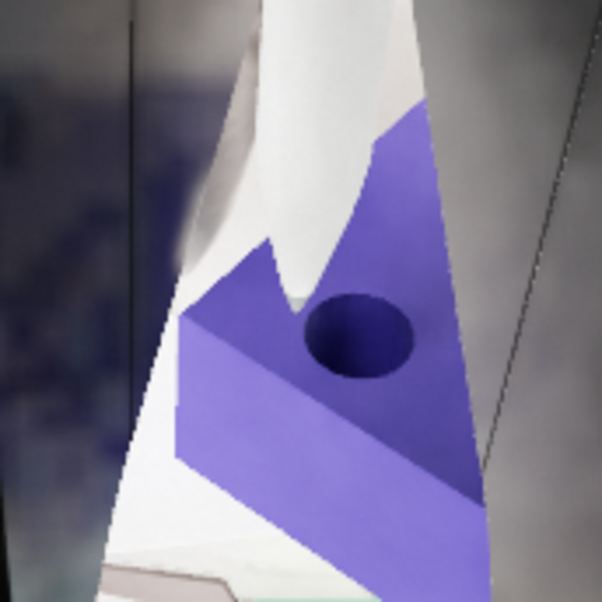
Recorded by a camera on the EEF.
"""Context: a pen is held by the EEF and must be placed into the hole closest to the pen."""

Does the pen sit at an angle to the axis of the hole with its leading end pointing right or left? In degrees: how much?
0 deg

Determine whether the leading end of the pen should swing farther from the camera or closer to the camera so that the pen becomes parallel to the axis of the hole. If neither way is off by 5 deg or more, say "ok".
ok

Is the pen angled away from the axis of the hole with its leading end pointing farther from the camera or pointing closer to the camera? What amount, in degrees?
0 deg

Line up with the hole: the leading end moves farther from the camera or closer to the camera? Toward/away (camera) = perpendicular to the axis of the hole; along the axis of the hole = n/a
farther

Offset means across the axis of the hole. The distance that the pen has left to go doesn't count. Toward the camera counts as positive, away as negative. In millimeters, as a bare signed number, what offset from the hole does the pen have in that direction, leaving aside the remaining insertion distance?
9.8

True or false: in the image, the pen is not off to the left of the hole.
False

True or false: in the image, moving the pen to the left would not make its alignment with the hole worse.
False
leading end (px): [296, 310]
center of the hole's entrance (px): [359, 335]
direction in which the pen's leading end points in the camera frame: [-0.06, 0.69, 0.72]
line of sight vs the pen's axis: 41 deg
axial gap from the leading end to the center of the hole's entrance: 13.9 mm
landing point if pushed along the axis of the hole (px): [287, 398]
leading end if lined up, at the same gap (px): [371, 246]
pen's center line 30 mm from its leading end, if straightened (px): [319, 75]
